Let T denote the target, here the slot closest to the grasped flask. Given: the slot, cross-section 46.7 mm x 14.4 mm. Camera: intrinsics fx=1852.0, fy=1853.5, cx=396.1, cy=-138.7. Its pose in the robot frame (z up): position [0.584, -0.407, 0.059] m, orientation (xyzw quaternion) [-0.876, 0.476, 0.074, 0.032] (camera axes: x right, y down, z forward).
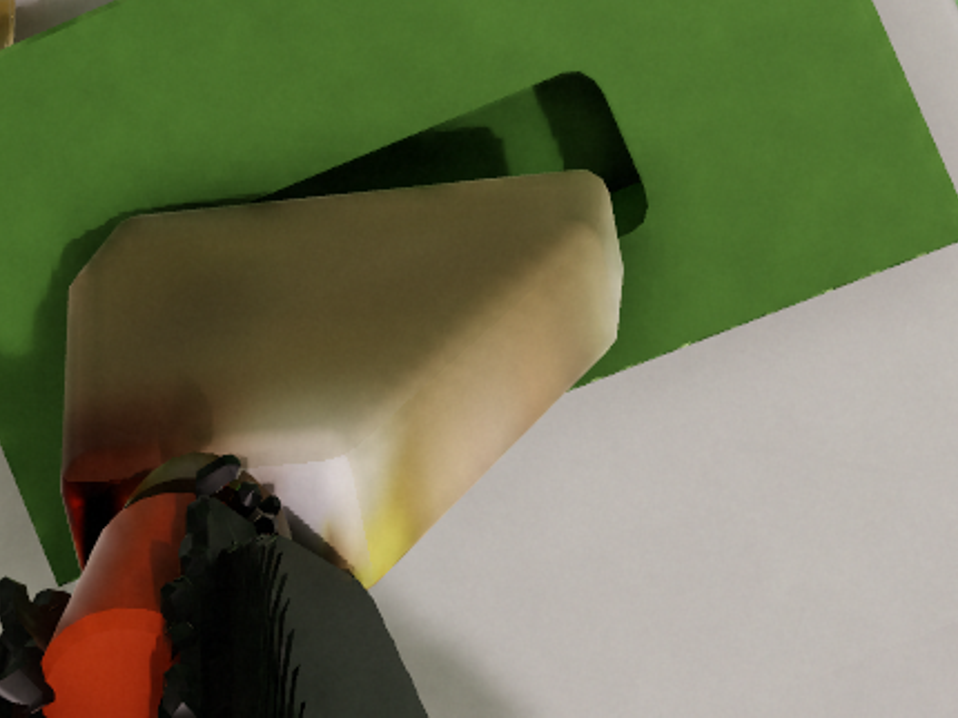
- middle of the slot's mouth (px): (370, 244)
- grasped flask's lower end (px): (366, 245)
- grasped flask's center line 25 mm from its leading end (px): (284, 391)
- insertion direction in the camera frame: [0.16, -0.01, 0.99]
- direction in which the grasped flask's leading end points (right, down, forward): [0.22, -0.22, 0.95]
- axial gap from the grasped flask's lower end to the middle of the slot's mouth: 2.9 mm
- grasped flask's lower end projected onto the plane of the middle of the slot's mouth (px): (372, 237)
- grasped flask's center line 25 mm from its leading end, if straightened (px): (303, 323)
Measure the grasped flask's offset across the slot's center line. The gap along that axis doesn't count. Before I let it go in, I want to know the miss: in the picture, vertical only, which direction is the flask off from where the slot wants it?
Up
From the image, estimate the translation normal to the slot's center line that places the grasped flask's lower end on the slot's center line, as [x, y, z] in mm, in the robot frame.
[-0.6, -0.1, 0.0]
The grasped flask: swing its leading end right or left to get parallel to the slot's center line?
left
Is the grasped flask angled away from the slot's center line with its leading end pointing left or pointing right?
right
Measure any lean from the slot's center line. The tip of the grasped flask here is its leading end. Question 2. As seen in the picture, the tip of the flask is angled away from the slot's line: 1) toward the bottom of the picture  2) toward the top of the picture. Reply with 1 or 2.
2
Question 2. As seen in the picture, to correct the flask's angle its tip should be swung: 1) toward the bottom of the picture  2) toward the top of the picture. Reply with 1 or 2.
1
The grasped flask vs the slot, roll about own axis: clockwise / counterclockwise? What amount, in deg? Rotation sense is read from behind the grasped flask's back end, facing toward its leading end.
14.4° clockwise
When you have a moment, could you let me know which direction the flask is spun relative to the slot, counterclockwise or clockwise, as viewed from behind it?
Clockwise
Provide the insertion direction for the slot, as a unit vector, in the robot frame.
[0.00, 0.00, -1.00]
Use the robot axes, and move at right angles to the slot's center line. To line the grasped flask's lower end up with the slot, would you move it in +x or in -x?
-x
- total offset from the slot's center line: 0.7 mm
